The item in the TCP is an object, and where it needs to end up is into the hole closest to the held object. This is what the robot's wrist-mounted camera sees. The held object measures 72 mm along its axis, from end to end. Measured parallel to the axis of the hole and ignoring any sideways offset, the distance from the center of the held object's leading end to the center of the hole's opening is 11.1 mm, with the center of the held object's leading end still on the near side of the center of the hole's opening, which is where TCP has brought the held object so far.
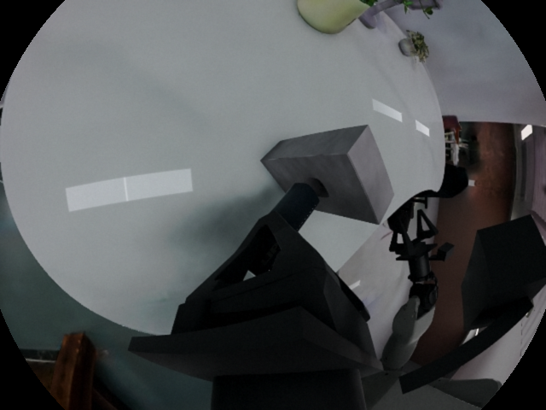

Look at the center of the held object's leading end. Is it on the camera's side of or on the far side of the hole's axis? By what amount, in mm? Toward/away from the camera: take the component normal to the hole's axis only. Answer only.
camera's side, 4 mm

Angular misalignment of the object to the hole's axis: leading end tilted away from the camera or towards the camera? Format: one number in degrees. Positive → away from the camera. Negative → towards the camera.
+4.2

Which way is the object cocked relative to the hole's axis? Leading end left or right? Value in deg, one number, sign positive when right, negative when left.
-1.6
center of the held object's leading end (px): (307, 192)
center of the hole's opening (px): (316, 187)
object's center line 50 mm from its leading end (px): (267, 244)
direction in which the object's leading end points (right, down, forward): [0.60, -0.72, 0.35]
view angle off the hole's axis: 62.2°
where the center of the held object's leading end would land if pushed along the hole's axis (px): (315, 183)
